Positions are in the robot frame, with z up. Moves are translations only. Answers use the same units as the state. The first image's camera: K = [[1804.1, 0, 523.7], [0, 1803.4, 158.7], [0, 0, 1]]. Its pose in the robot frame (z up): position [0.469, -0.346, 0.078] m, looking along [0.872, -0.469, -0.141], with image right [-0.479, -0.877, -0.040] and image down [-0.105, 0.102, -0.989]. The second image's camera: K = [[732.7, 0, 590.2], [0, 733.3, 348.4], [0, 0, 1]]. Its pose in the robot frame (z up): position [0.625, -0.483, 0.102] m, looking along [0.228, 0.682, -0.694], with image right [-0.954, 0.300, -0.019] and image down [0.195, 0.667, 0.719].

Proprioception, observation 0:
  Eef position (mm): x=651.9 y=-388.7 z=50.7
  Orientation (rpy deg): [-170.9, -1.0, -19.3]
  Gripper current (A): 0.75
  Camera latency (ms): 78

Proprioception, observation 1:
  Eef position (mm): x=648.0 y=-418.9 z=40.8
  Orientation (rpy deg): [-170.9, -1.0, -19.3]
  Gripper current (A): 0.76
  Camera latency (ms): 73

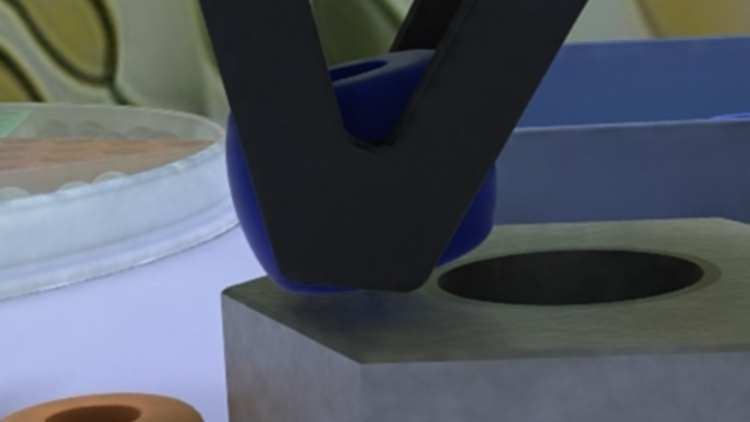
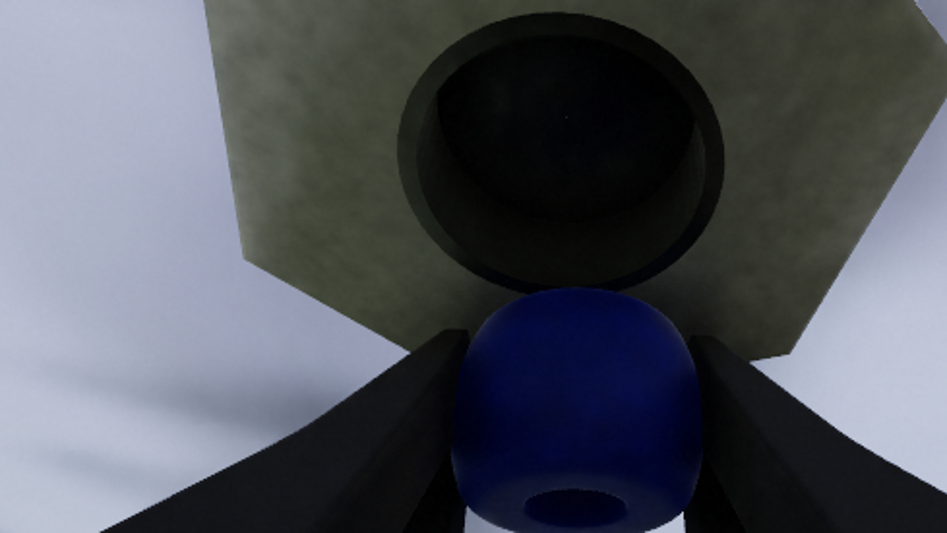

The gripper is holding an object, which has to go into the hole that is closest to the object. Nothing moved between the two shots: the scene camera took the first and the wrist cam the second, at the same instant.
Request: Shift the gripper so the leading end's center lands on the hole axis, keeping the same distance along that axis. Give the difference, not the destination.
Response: x=-4.5 y=-20.4 z=0.0
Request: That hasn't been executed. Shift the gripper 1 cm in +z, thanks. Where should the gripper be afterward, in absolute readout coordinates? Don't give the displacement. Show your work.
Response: Now at x=648.0 y=-418.9 z=40.8
Move by x=0.0 y=0.0 z=10.0
x: 648.0 + 0.0 = 648.0
y: -418.9 + 0.0 = -418.9
z: 40.8 + 10.0 = 50.8
Final answer: x=648.0 y=-418.9 z=50.8
